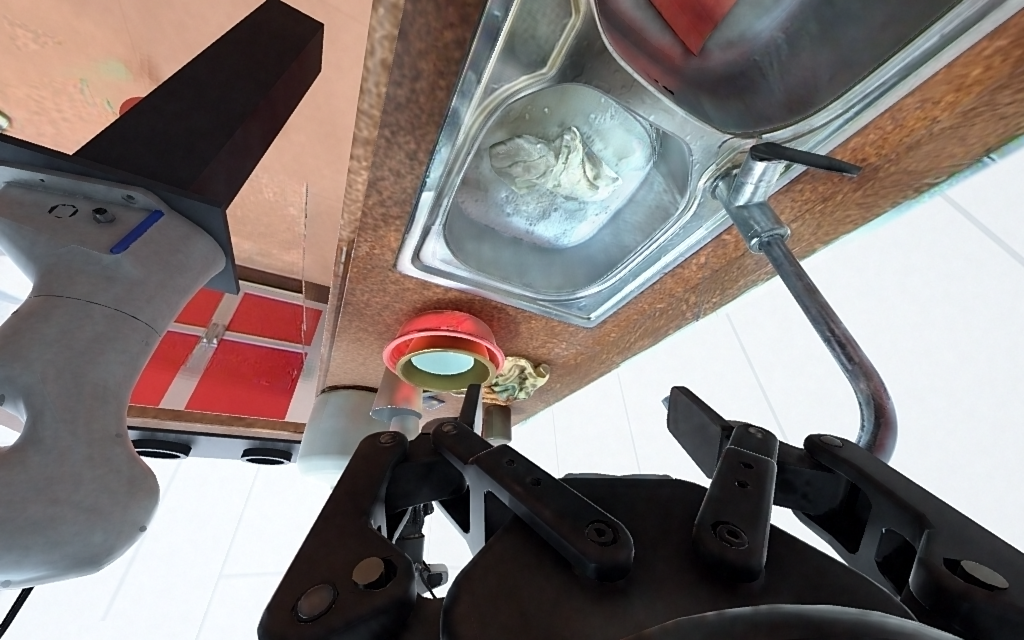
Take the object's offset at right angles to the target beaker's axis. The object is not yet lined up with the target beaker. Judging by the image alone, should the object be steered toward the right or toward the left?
Toward the left

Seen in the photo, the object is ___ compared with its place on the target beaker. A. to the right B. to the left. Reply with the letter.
A
